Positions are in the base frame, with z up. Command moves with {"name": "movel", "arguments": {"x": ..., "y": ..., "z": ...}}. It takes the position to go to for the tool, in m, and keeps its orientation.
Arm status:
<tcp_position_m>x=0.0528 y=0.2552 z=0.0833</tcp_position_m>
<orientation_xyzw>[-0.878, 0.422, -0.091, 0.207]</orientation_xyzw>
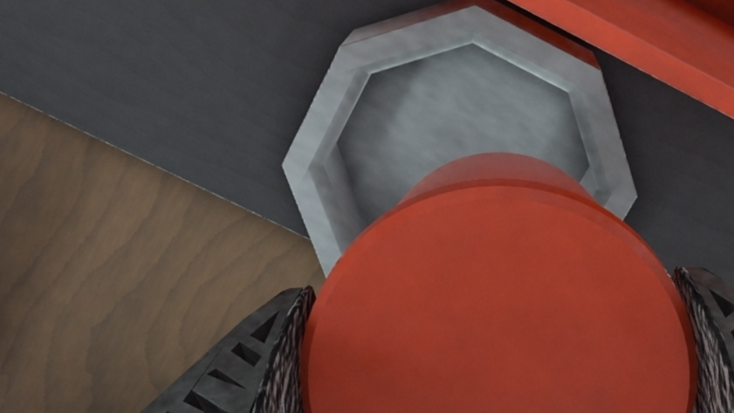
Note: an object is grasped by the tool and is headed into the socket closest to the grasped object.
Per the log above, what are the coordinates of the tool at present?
x=0.0528 y=0.2552 z=0.0833
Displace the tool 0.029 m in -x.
{"name": "movel", "arguments": {"x": 0.0238, "y": 0.2552, "z": 0.0833}}
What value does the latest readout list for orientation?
[-0.878, 0.422, -0.091, 0.207]
